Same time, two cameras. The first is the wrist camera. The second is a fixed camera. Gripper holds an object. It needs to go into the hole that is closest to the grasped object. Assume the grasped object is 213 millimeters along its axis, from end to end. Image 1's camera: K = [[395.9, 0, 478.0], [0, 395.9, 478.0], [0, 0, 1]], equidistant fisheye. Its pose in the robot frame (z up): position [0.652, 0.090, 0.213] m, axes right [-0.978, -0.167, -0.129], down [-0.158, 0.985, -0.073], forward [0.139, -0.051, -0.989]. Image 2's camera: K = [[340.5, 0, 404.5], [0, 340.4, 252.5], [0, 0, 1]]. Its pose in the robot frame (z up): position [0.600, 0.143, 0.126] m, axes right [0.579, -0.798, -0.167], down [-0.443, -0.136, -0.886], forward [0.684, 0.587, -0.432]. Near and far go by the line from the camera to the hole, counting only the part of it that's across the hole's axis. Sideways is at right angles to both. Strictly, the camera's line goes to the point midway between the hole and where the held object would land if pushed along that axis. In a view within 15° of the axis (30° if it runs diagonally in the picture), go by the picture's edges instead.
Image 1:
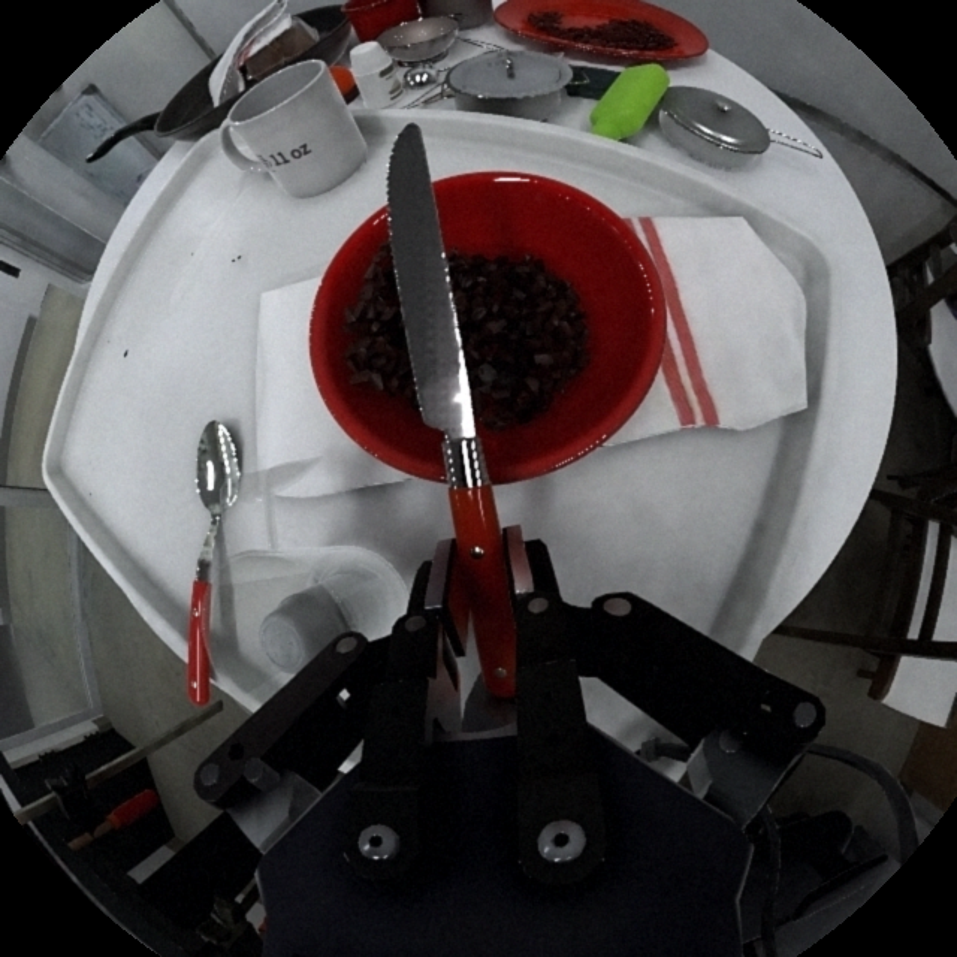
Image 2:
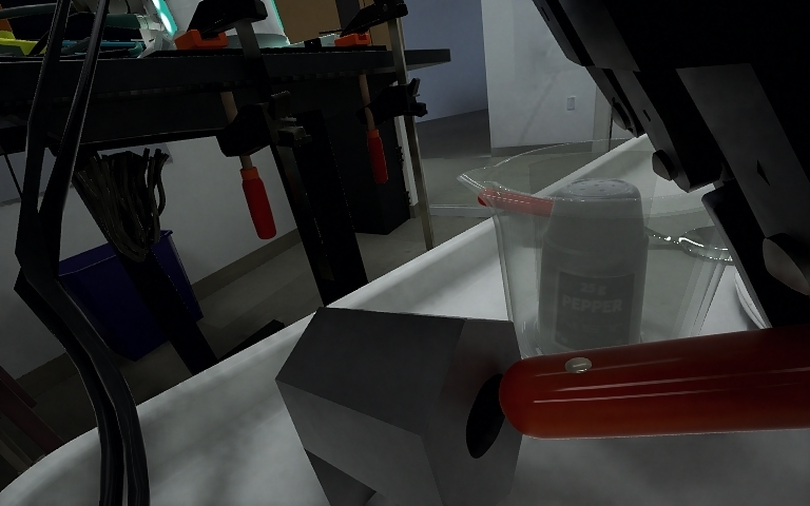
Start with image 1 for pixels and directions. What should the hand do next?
Swing the object's back end 17 degrees right and 7 degrees away from the camera, pivoting on its leading end. Shift the object 3.6 mm right and 1.1 mm away from the camera. Then slide it straight in.

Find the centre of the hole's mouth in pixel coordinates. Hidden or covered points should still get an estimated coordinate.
(517, 695)

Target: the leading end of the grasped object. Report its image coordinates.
(509, 693)

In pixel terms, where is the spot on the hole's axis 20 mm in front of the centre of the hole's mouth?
(527, 656)

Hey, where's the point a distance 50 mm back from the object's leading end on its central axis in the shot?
(488, 588)

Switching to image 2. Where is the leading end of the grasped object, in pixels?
(500, 397)

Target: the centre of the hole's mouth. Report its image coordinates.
(489, 412)

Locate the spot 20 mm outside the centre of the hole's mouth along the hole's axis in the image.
(599, 444)

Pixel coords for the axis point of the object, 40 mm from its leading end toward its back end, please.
(754, 377)

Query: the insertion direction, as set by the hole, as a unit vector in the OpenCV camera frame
[-0.74, 0.06, 0.67]

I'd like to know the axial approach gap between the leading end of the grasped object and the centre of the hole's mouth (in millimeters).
1.2 mm

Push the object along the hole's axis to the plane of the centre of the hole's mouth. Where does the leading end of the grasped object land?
(495, 396)

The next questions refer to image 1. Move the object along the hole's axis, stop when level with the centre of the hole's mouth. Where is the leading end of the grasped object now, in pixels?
(508, 695)
